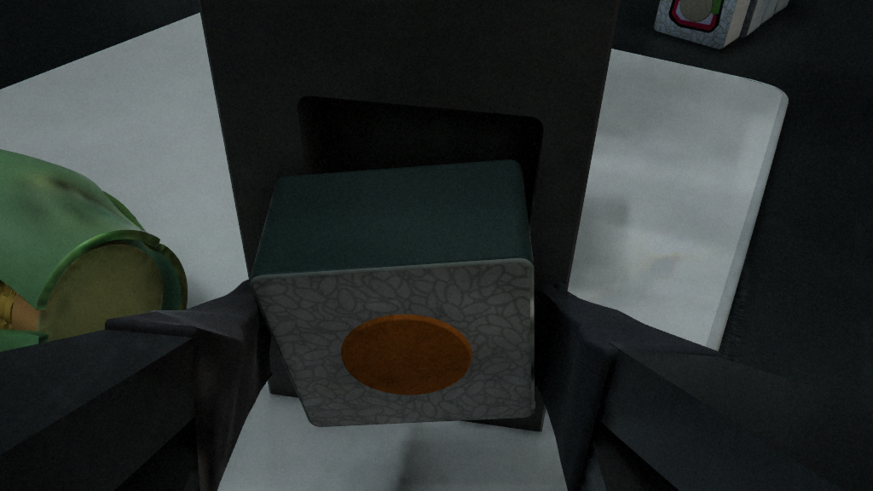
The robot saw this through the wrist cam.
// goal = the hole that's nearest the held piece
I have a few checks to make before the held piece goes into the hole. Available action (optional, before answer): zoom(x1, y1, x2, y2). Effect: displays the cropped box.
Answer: zoom(160, 0, 600, 440)
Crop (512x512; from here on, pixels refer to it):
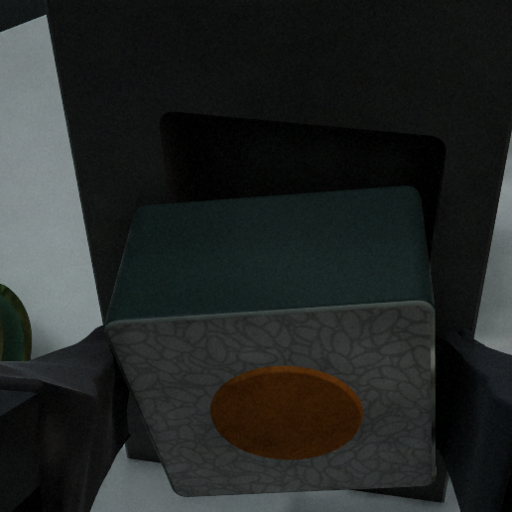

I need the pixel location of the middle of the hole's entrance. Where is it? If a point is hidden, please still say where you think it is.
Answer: (299, 244)

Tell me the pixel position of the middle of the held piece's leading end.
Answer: (292, 290)

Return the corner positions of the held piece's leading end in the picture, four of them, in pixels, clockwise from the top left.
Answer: (132, 200), (419, 177), (423, 364), (192, 378)

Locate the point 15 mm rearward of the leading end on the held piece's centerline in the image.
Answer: (288, 373)

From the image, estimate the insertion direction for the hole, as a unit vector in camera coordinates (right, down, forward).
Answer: [0.16, -0.60, 0.79]

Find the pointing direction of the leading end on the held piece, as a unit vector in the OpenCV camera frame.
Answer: [0.01, -0.71, 0.71]

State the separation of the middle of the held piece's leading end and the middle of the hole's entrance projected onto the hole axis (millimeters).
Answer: 6 mm

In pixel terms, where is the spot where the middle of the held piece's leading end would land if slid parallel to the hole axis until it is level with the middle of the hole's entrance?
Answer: (299, 267)

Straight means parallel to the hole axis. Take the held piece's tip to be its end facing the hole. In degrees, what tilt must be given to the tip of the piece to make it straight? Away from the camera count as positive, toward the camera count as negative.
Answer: +5°

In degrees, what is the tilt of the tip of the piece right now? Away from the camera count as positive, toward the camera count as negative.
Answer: -5°

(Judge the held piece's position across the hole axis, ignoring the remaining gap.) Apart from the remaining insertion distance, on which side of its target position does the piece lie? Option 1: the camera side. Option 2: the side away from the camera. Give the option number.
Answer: 2

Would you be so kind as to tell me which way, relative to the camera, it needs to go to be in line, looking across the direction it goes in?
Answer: Toward the camera

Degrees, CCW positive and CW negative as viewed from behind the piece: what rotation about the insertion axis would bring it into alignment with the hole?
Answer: -7°

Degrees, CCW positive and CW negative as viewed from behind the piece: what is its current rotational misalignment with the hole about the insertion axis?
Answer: 7°

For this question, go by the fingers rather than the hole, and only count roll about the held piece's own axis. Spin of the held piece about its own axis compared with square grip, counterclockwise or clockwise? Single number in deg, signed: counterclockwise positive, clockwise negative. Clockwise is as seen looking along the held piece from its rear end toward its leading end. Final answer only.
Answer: 12

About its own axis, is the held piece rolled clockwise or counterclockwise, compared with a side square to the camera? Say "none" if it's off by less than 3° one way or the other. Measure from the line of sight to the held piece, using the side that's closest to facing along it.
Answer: counterclockwise
